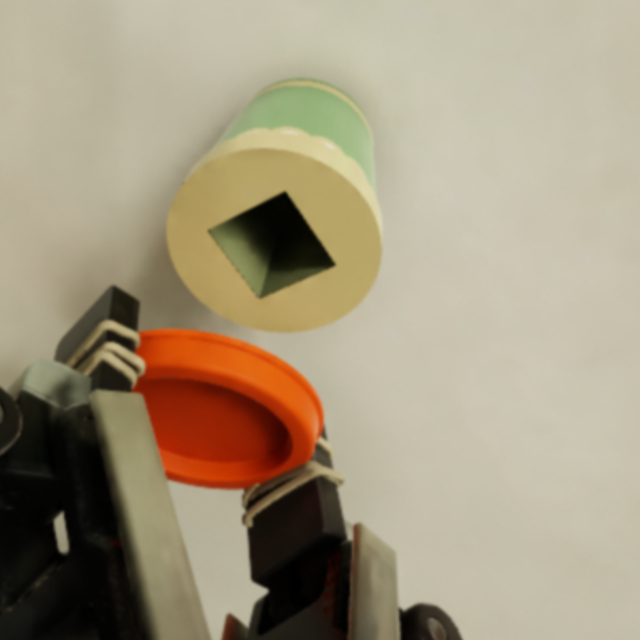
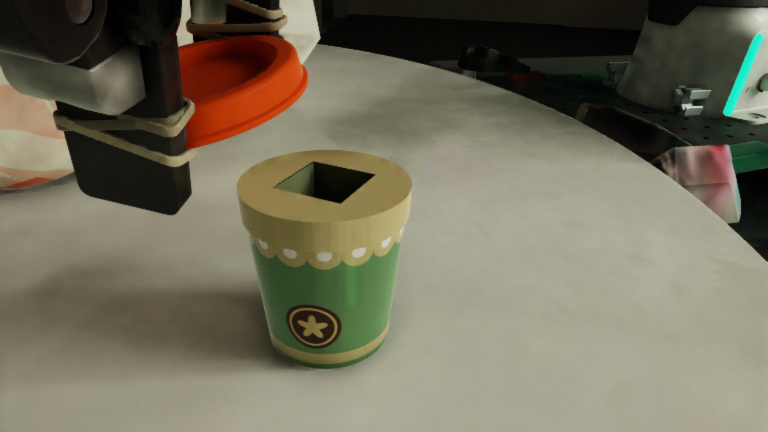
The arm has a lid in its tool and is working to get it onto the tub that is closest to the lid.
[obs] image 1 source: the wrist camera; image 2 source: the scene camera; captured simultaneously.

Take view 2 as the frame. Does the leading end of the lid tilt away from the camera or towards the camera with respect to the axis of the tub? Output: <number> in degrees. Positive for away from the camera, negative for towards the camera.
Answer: 6
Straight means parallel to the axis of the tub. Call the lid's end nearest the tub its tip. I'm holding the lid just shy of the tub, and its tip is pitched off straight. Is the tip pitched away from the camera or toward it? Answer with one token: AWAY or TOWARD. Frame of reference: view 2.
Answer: AWAY
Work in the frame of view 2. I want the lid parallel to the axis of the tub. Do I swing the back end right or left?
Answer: Right
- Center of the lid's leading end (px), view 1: (203, 403)
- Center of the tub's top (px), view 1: (271, 247)
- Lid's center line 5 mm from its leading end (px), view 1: (198, 423)
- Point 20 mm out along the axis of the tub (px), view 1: (254, 303)
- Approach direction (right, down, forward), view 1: [0.21, -0.59, 0.78]
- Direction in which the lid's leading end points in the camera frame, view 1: [0.17, -0.76, 0.63]
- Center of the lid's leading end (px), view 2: (202, 100)
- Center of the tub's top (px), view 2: (325, 180)
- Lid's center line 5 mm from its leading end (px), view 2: (195, 80)
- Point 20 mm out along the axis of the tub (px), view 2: (323, 107)
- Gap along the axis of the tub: 0.0224 m
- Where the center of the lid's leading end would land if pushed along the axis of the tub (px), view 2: (214, 185)
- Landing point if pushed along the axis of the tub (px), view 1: (225, 338)
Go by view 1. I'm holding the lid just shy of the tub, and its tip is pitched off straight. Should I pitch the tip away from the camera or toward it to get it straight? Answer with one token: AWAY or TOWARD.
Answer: AWAY
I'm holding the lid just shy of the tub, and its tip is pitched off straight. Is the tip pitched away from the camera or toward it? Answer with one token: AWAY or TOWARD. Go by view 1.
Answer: TOWARD
